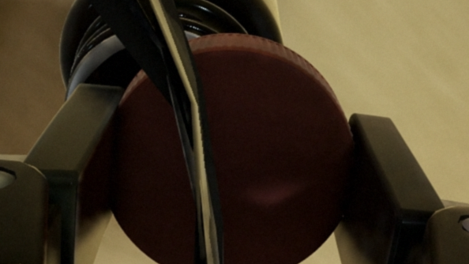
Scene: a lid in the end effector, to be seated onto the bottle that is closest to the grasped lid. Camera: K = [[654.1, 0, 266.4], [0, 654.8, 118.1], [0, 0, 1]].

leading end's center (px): (230, 149)
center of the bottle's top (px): (162, 119)
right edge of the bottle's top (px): (258, 130)
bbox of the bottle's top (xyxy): [63, 29, 257, 199]
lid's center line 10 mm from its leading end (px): (229, 172)
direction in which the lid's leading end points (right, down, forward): [-0.05, -0.31, 0.95]
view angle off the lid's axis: 21 deg
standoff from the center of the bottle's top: 7 mm

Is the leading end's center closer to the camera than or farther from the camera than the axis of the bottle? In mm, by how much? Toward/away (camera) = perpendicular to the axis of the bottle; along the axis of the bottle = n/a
1 mm farther

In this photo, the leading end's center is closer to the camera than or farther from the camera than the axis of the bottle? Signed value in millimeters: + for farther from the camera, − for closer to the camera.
+1

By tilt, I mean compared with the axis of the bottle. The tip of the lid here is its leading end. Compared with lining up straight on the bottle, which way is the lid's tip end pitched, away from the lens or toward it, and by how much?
Away from the lens, 11°

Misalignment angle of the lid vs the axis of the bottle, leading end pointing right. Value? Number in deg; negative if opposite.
+1
